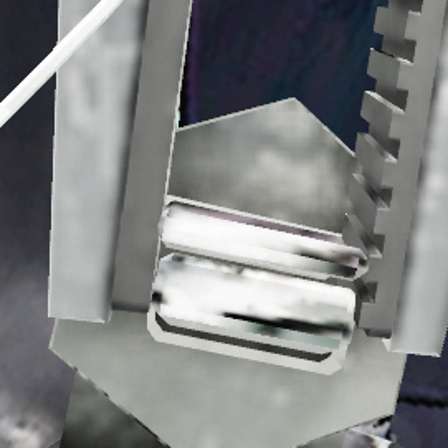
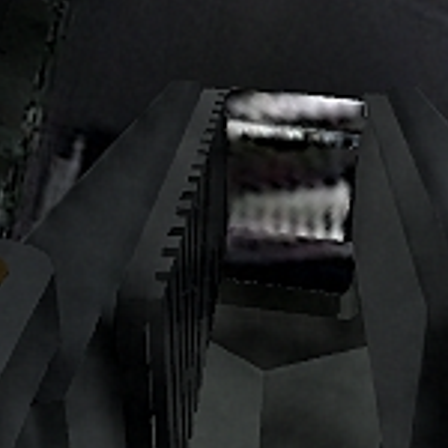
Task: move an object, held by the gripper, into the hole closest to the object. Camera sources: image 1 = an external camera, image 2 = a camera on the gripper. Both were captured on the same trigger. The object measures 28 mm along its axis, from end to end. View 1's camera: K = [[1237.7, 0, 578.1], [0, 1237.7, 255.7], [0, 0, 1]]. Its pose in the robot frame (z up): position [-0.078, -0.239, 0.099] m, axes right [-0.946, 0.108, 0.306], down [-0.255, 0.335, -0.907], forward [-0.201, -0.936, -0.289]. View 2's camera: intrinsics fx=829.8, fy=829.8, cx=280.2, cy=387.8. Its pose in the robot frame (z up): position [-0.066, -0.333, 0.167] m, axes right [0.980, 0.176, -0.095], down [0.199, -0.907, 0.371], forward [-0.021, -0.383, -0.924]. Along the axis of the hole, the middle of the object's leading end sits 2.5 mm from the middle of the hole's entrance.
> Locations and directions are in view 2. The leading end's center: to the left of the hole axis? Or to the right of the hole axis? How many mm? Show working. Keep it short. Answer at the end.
Leading end at [284, 267], hole at [282, 280]
Gap along the axis ≈ 2.5 mm
Pushed straight in, it lands at [283, 281]
Its miss has a component of 1.0 px to the right
Scale that way ≈ 6.72 px/mm
Offset = 1.0 / 6.72 = 0.1 mm
Answer: 0.1 mm right
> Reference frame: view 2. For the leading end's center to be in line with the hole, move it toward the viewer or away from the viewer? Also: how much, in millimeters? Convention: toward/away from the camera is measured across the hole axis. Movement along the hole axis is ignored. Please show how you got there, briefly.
Leading end at [284, 267], hole at [282, 280]
Gap along the axis ≈ 2.5 mm
Pushed straight in, it lands at [283, 281]
Its miss has a component of 1.4 px toward the viewer
Scale that way ≈ 3.96 px/mm
Offset = 1.4 / 3.96 = 0.4 mm
Answer: 0.4 mm away
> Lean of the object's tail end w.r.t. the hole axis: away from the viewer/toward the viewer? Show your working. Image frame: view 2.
If it were straight, the object would be seen about 55° from end-on
It's seen about 49° from end-on
Its tail end leans 55 - 49 = 6° toward the viewer, so its leading end points away from the viewer
Answer: toward
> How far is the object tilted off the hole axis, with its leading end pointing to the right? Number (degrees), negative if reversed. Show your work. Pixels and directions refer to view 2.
Leading end at [284, 267]
20 mm back along its center line: [296, 149]
If it were straight, that would be at [294, 141]
The difference has a component of 2.6 px to the right
At about 7.73 px/mm, that's 2.6 / 7.73 = 0.3 mm
Its tail end leans asin(0.3 / 20) = 1° that way, so its leading end points to the left
Answer: -1
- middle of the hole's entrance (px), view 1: [250, 286]
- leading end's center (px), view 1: [249, 283]
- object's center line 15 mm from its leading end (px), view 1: [252, 272]
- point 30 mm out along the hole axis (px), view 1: [256, 297]
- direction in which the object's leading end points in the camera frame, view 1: [-0.27, 0.09, 0.96]
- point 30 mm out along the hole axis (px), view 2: [298, 83]
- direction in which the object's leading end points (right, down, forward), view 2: [-0.08, 0.65, 0.75]
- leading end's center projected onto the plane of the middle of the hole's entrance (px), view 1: [249, 283]
